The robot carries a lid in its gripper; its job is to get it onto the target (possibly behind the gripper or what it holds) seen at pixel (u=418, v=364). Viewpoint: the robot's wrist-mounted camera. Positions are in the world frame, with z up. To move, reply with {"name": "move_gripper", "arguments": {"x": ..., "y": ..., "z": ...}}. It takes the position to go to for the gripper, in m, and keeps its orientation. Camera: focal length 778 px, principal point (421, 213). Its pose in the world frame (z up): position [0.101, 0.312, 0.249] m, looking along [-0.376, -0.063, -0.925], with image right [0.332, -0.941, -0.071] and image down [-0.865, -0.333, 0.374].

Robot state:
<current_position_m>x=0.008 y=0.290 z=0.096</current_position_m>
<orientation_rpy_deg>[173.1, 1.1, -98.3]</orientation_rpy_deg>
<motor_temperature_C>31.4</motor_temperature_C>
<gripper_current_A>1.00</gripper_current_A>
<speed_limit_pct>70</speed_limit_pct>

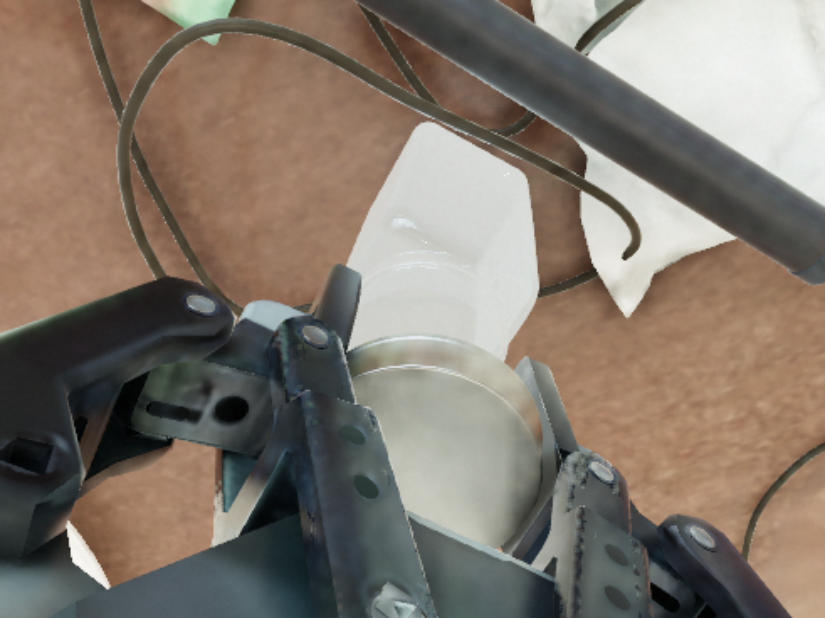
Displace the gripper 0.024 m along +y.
{"name": "move_gripper", "arguments": {"x": 0.008, "y": 0.314, "z": 0.096}}
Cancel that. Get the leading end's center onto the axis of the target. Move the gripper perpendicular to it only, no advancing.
{"name": "move_gripper", "arguments": {"x": 0.008, "y": 0.292, "z": 0.096}}
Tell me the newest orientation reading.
[173.1, 1.1, -98.3]
